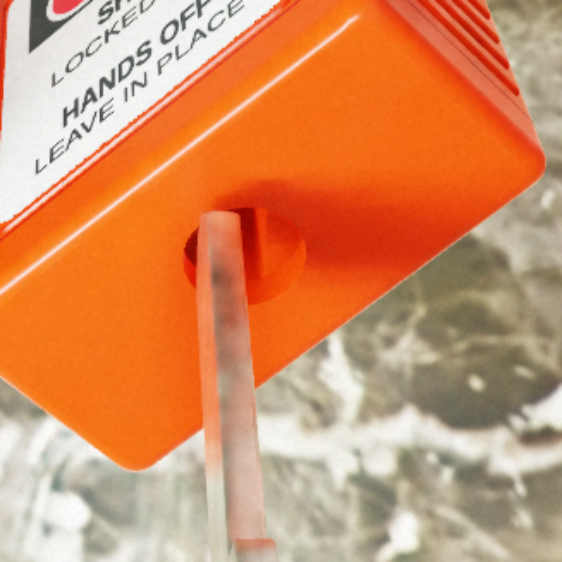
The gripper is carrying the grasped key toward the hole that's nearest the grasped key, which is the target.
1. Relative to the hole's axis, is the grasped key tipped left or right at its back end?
Left
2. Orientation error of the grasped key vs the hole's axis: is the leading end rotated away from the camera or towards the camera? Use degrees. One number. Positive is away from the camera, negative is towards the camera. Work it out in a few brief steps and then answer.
If it were straight, the grasped key would be seen about 39° from end-on
It's seen about 42° from end-on
Its back end leans 42 - 39 = 3° away from the camera, so its leading end points towards the camera
Answer: -3
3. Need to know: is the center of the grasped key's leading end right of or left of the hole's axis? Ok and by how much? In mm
Left, 1.7 mm
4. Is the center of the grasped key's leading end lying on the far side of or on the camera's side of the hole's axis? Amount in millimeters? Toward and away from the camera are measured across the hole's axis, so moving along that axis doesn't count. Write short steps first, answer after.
Leading end at [215, 224], hole at [244, 257]
Gap along the axis ≈ 1.0 mm
Pushed straight in, it lands at [214, 215]
Its miss has a component of 45.1 px towards the camera
Scale that way ≈ 11.89 px/mm
Offset = 45.1 / 11.89 = 3.8 mm
Answer: Camera's side, 3.8 mm
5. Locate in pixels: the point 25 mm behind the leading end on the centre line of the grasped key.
[237, 541]
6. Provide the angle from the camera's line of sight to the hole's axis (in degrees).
40°
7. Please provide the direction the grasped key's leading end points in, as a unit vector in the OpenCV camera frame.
[-0.05, -0.50, 0.87]
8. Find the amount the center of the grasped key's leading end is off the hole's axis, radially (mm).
4.1 mm
